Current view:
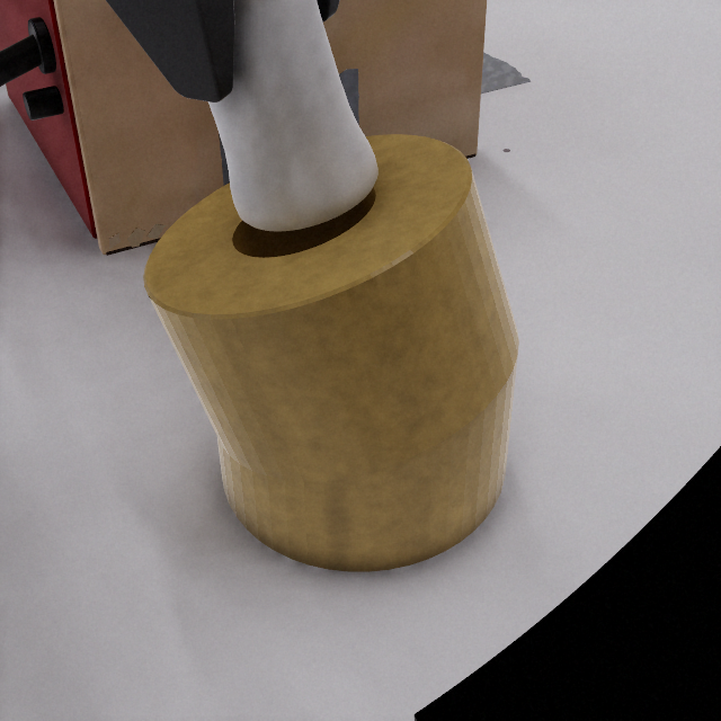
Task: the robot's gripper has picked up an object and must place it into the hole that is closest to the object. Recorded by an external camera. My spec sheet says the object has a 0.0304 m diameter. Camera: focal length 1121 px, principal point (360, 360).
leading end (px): (309, 194)
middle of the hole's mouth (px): (303, 215)
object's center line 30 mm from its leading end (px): (263, 59)
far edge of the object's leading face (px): (298, 165)
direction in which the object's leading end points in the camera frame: [0.26, 0.78, 0.57]
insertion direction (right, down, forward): [0.30, 0.79, 0.53]
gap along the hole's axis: 2 mm
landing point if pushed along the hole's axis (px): (313, 204)
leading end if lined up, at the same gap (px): (299, 205)
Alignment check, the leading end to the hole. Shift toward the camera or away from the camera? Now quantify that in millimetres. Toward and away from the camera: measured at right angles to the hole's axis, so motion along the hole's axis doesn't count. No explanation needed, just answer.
toward, 4 mm
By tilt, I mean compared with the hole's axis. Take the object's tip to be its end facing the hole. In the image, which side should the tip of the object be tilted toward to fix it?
Right
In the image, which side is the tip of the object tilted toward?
Left
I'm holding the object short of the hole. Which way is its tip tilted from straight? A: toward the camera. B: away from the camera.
B
